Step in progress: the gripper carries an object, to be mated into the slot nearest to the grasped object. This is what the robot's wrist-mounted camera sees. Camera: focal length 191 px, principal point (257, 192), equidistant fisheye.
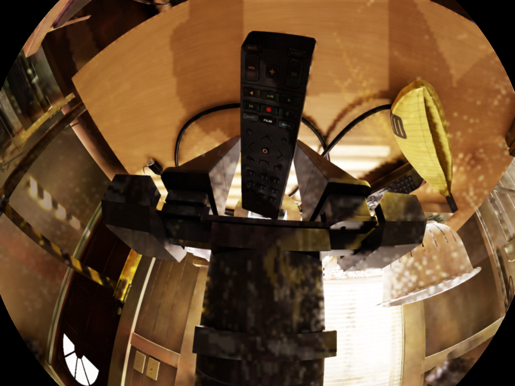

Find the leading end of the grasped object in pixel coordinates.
(261, 209)

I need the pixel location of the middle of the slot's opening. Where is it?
(268, 213)

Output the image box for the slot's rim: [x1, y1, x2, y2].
[247, 203, 287, 224]

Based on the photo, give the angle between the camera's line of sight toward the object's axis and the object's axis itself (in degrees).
35.1

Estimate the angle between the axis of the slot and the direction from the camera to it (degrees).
33.9

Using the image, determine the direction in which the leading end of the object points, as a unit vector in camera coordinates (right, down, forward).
[-0.05, 0.64, 0.77]

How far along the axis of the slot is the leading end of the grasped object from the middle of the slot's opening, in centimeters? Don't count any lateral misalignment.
0.9 cm

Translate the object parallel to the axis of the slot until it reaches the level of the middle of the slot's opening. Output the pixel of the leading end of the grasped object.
(260, 213)

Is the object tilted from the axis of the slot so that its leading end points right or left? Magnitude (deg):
1.2 degrees right

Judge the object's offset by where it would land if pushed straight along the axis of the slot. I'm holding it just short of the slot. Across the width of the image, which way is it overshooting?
To the left.

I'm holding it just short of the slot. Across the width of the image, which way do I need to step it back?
To the right.

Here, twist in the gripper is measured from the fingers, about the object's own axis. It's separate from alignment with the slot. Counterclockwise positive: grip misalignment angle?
-17.9°

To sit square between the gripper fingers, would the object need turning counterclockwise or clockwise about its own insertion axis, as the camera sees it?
Counterclockwise

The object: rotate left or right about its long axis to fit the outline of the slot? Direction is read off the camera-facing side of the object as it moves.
Right

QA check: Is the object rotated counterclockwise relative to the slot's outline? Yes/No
No

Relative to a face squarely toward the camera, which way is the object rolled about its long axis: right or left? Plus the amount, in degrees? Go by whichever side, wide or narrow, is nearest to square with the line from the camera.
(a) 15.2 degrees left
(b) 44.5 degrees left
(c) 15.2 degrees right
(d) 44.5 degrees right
a
